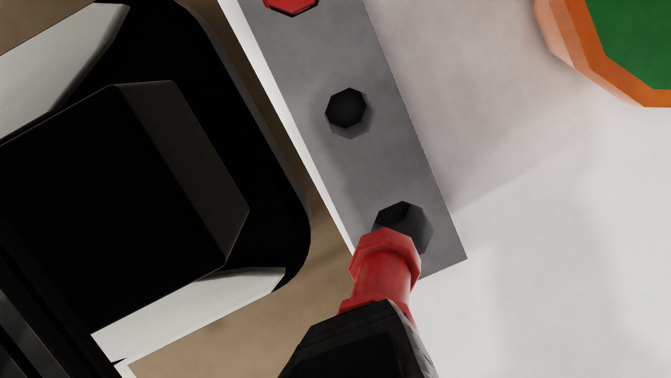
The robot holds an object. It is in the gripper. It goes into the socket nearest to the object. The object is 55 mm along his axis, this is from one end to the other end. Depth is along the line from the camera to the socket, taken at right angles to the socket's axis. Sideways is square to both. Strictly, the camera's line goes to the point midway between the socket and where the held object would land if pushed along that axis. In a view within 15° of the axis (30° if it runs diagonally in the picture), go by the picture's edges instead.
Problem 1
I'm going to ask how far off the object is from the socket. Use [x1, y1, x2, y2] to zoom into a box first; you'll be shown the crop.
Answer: [280, 140, 480, 340]
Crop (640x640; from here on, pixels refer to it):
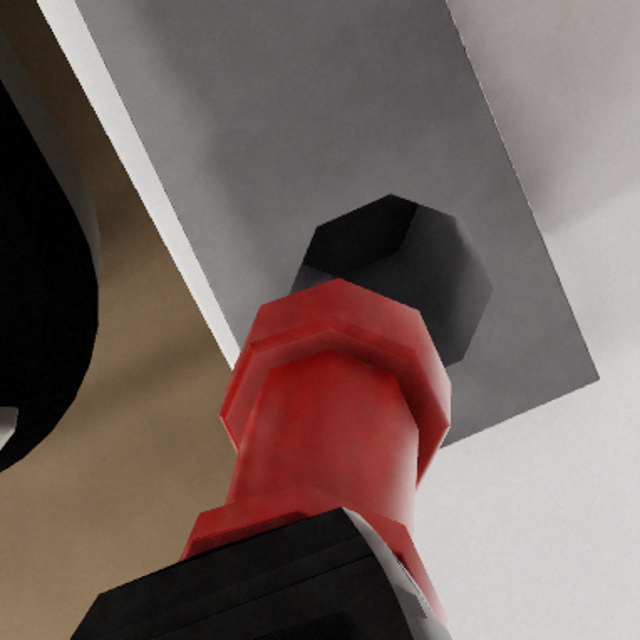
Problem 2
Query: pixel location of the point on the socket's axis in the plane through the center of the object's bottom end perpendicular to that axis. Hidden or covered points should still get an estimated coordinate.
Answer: (440, 388)
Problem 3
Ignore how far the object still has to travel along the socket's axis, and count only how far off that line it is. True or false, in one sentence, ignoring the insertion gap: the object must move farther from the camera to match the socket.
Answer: True, it must move farther from the camera.
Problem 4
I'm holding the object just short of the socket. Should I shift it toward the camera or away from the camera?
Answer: I should shift it away from the camera.
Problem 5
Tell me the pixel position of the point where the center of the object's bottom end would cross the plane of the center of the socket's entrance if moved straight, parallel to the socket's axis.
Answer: (305, 281)
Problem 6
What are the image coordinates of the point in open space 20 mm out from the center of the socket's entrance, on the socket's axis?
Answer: (426, 361)
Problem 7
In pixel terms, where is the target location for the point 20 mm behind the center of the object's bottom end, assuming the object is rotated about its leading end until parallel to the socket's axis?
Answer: (375, 468)
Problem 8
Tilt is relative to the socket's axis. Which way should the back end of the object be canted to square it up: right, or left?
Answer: It should be canted right.
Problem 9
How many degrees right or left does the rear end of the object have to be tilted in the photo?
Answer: 13° right.
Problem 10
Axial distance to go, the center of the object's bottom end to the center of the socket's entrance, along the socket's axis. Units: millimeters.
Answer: 27 mm
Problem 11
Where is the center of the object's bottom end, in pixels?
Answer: (340, 373)
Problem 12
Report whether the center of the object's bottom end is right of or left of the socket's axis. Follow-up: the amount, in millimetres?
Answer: Left, 8 mm
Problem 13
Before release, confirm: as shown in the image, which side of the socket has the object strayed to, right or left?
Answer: Left
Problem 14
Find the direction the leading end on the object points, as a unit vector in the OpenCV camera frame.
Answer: [0.17, -0.33, 0.93]
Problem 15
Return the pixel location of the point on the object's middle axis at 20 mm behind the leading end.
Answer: (322, 486)
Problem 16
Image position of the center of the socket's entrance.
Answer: (390, 294)
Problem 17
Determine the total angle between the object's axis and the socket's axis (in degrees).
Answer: 13°
